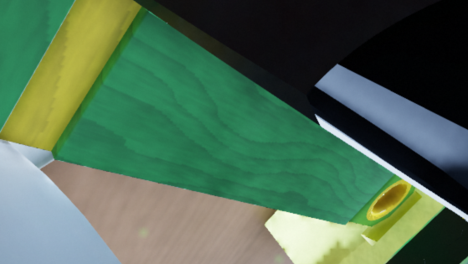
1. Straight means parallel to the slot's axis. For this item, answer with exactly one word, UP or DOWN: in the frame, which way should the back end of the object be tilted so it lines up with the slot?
UP

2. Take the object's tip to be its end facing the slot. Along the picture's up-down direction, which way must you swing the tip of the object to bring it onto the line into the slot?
Downward

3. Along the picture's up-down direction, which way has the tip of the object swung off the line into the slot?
Upward

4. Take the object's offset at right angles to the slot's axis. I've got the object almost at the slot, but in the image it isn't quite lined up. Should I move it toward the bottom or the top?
bottom

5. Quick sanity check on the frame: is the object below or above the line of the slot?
Above

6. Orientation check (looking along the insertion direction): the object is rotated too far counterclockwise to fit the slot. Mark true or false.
False

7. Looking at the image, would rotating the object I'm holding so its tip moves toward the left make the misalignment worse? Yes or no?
No

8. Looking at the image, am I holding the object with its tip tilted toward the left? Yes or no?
No

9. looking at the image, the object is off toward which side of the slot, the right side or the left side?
the right side

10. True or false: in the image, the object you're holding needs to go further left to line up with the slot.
True
